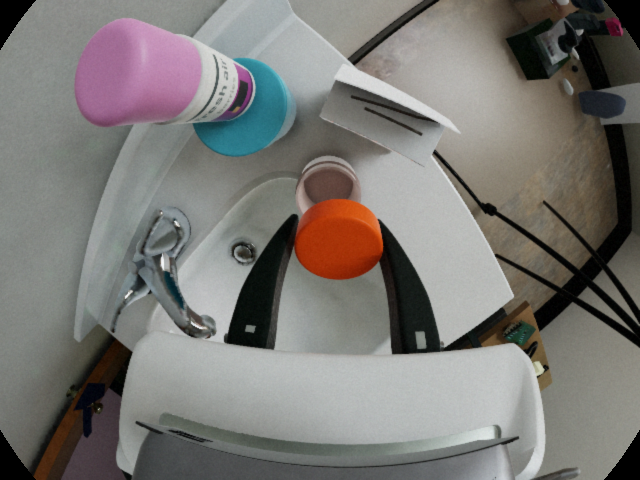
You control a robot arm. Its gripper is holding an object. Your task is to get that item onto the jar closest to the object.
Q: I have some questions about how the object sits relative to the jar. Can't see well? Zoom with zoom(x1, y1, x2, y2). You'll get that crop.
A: zoom(240, 140, 410, 310)
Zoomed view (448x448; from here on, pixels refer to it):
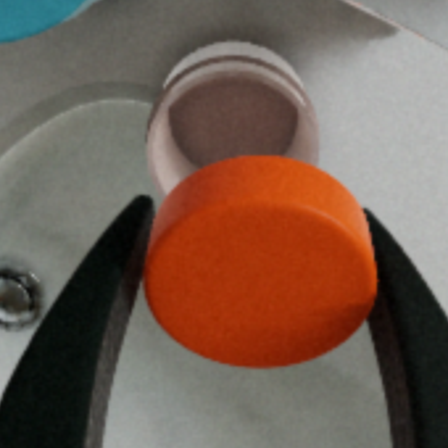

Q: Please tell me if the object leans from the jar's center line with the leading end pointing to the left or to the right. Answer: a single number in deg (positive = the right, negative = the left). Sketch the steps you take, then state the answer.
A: Leading end at (260, 247)
10 mm back along its center line: (260, 274)
If it were straight, that would be at (261, 264)
The difference has a component of 1.8 px to the left
At about 4.19 px/mm, that's 1.8 / 4.19 = 0.4 mm
Its back end leans asin(0.4 / 10) = 2° that way, so its leading end points to the right
So: 2

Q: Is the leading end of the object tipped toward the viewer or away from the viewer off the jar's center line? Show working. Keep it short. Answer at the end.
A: If it were straight, the object would be seen about 25° from end-on
It's seen about 40° from end-on
Its back end leans 40 - 25 = 15° away from the viewer, so its leading end points toward the viewer
So: Toward

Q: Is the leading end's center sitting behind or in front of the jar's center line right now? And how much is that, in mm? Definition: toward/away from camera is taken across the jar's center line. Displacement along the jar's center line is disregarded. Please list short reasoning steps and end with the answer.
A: Leading end at (260, 247), jar at (232, 155)
Gap along the axis ≈ 34.6 mm
Pushed straight on, it lands at (256, 198)
Its miss has a component of 44.6 px away from the viewer
Scale that way ≈ 3.21 px/mm
Offset = 44.6 / 3.21 = 13.9 mm
So: Behind, 13.9 mm
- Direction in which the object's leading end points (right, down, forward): [0.06, -0.66, 0.74]
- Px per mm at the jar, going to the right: 3.4
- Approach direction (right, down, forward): [0.03, -0.44, 0.90]
